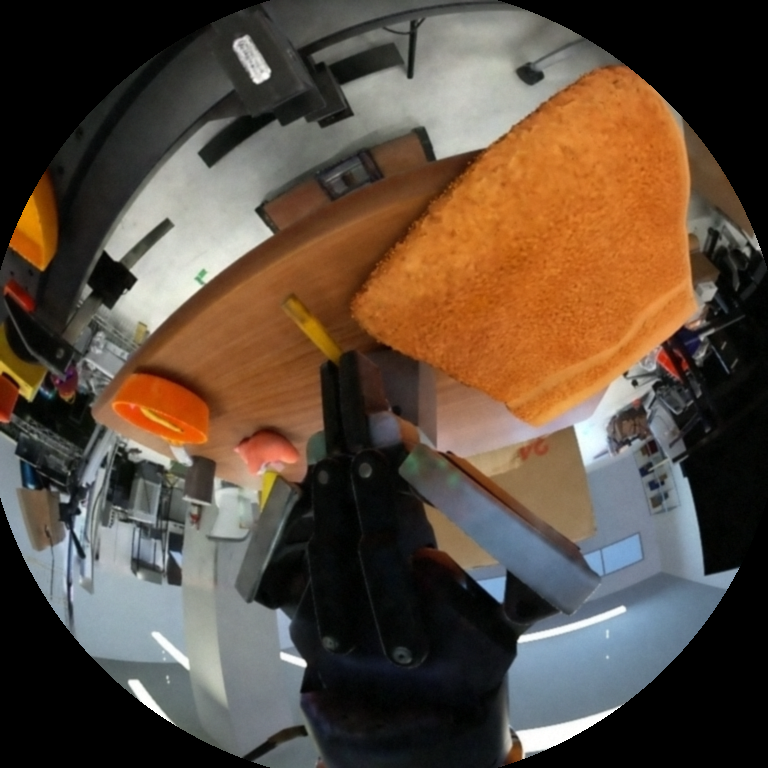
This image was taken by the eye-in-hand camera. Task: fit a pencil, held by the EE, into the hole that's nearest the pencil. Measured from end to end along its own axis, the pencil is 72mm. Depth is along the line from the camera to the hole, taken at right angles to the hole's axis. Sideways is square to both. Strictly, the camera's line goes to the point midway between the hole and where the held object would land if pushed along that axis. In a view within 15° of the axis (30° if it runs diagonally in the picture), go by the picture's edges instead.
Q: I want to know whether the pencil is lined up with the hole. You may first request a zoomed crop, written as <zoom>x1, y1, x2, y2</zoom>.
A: <zoom>350, 380, 450, 480</zoom>
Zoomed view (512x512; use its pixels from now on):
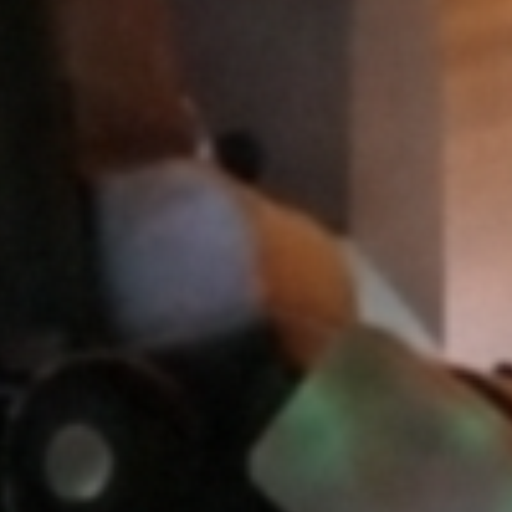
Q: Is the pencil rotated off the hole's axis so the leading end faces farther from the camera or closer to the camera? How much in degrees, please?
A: Unclear from this view: somewhere between 18.0° closer and 17.0° farther. A closer look or another angle would help.
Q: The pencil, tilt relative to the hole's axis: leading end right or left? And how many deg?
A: Hard to tell from this view: somewhere between 4.0° left and 31.0° right. I'd look again from closer, or from another side.
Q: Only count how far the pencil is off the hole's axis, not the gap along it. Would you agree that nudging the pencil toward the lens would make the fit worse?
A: Yes
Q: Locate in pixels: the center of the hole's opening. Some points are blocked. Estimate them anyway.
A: (231, 163)
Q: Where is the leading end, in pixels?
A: (205, 164)
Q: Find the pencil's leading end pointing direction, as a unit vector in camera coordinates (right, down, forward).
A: [0.49, 0.57, 0.66]
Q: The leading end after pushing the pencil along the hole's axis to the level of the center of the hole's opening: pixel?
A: (234, 195)
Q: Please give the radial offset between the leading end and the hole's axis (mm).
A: 4 mm
